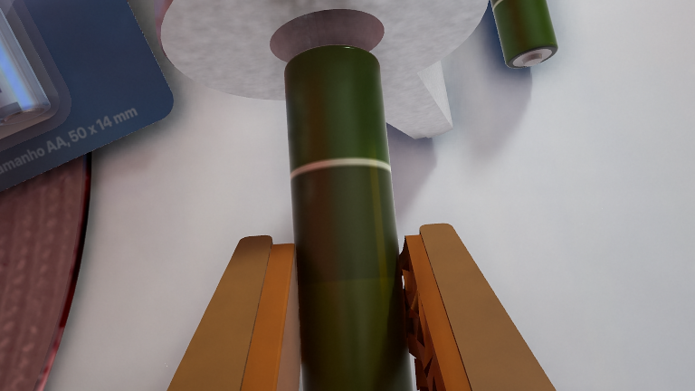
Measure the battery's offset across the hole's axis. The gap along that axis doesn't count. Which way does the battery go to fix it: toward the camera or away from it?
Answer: Away from the camera, 0.6 mm.
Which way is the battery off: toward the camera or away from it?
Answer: Toward the camera, 0.6 mm.
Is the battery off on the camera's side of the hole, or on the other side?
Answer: the camera's side
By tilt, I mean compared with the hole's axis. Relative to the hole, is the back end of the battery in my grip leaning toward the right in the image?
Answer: No
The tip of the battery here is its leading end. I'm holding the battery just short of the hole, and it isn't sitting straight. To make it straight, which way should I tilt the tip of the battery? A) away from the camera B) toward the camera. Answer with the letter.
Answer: B
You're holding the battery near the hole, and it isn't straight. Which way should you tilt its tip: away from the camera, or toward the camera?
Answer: toward
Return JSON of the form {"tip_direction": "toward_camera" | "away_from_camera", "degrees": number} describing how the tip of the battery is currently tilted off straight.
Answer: {"tip_direction": "away_from_camera", "degrees": 3}
